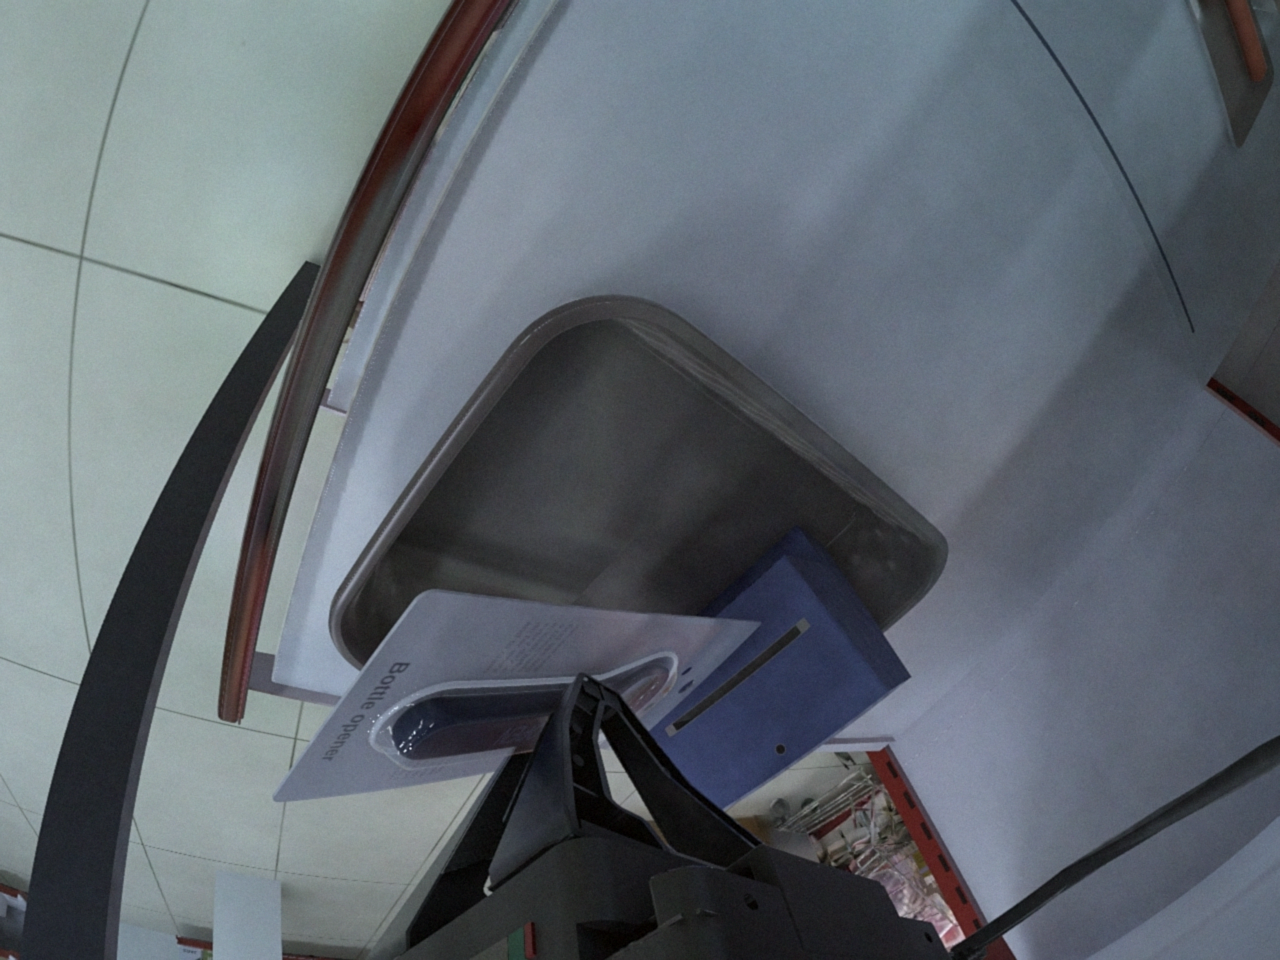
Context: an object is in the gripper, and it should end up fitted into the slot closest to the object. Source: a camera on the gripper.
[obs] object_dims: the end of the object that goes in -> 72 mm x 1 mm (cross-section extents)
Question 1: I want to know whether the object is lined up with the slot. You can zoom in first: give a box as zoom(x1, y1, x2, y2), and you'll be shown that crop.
zoom(180, 170, 970, 960)
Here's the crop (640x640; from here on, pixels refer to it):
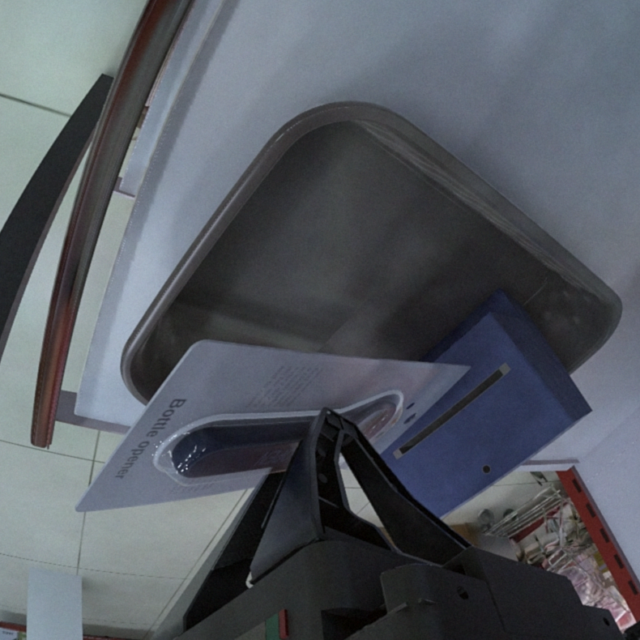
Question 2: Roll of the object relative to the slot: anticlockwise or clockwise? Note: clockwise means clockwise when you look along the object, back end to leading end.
Anticlockwise
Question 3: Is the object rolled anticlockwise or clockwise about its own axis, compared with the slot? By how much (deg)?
Anticlockwise, 5°
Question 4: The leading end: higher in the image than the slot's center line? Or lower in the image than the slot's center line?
Higher
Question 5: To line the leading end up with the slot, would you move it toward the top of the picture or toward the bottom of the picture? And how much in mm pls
Down, 2 mm
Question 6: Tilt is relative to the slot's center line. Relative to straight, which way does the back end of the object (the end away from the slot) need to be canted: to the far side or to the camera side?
Far side
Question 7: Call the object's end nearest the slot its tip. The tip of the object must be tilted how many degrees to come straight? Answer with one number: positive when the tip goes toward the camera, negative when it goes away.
+4°
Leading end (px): (419, 416)
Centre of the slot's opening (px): (448, 414)
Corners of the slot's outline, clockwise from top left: (398, 448), (498, 368), (503, 375), (402, 455)
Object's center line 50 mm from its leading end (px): (368, 424)
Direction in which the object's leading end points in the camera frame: [0.49, 0.22, 0.84]
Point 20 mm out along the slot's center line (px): (432, 418)
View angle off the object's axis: 25°
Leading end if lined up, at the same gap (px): (421, 420)
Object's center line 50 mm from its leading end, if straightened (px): (360, 426)
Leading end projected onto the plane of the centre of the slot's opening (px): (447, 411)
